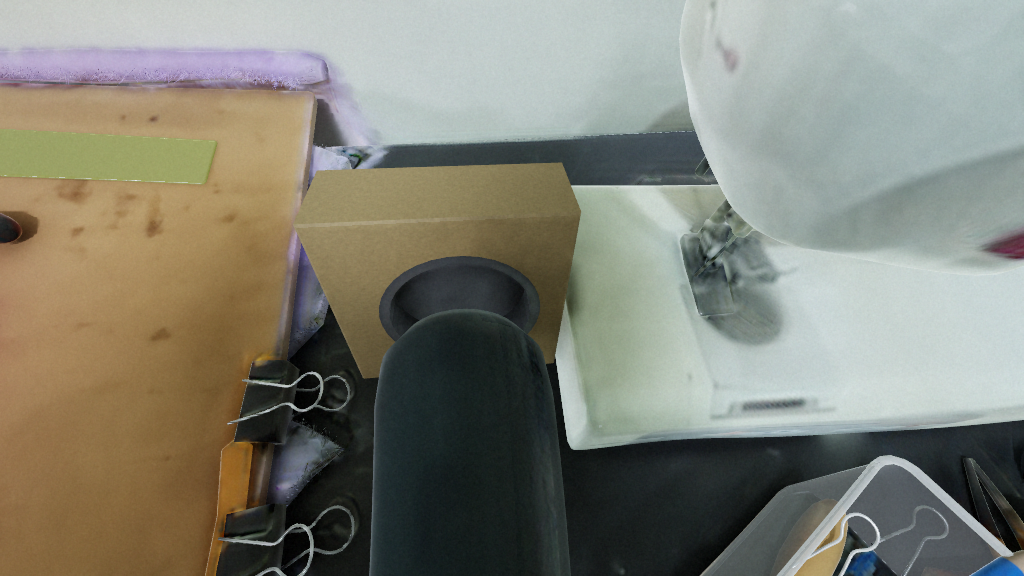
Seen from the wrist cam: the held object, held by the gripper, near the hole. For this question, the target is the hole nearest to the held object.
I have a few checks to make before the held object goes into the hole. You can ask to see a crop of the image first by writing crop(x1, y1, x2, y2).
crop(250, 76, 750, 576)
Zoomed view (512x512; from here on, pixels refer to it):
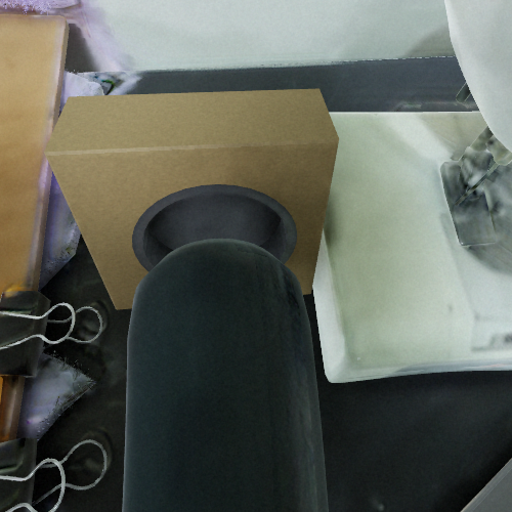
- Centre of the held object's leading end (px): [218, 276]
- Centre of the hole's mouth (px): [216, 245]
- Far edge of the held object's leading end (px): [219, 310]
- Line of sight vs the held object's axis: 54°
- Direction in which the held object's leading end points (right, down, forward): [-0.10, -0.72, 0.69]
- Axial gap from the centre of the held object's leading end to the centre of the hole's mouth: 19 mm
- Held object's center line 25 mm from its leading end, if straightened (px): [221, 348]
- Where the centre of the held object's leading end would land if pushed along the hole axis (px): [217, 233]
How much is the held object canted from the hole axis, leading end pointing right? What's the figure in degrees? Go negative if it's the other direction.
1
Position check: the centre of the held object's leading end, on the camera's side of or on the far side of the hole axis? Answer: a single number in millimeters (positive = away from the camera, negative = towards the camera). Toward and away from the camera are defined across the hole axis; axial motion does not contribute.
-6
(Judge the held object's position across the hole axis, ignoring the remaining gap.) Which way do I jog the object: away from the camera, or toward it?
away
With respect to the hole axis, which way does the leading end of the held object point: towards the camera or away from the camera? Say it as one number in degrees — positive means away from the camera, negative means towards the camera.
0
